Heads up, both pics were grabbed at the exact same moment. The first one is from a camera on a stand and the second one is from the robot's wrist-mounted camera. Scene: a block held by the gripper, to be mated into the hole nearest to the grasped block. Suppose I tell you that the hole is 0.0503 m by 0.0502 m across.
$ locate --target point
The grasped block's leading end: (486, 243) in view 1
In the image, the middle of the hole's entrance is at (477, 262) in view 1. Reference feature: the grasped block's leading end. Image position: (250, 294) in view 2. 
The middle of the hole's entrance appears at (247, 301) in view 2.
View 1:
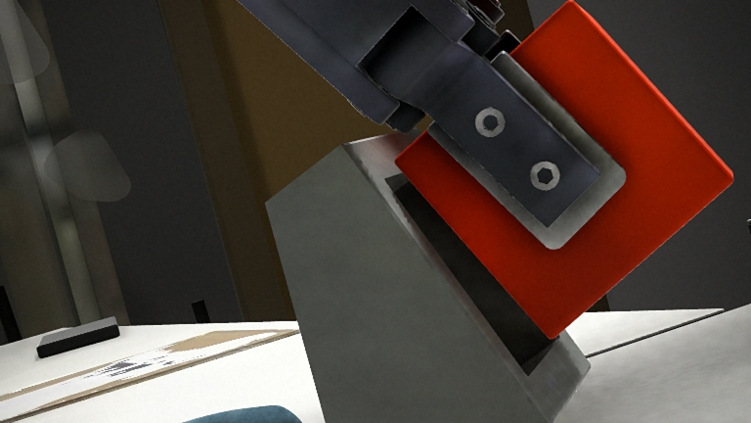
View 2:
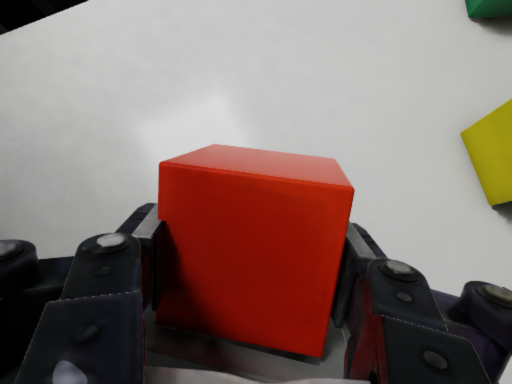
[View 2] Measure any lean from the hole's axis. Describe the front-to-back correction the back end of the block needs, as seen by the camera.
Leaning away from the camera

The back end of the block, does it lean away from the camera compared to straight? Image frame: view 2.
No

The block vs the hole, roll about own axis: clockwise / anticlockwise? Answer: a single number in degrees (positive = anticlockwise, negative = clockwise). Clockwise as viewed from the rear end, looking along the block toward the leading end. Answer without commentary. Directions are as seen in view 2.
-0.8

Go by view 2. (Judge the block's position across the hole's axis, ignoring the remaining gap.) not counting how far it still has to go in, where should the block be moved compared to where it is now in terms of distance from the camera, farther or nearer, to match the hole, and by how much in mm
farther, 2.2 mm

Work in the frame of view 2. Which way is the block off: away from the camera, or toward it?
toward

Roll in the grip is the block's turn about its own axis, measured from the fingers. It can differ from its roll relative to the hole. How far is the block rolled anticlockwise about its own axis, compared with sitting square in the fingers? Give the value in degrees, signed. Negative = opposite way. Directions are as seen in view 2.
-10.0
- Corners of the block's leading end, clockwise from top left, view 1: (391, 161), (430, 157), (571, 317), (550, 341)
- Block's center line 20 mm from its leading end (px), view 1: (555, 182)
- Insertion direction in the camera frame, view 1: [-0.77, 0.58, 0.24]
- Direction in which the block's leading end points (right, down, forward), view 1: [-0.73, 0.66, 0.17]
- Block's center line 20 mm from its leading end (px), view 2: (256, 243)
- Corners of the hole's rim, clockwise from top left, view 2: (202, 261), (311, 286), (320, 366), (152, 324)
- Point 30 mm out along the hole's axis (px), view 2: (262, 224)
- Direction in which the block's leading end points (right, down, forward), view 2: [-0.10, 0.96, 0.26]
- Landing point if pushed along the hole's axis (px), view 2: (248, 304)
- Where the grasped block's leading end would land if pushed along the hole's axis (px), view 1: (471, 255)
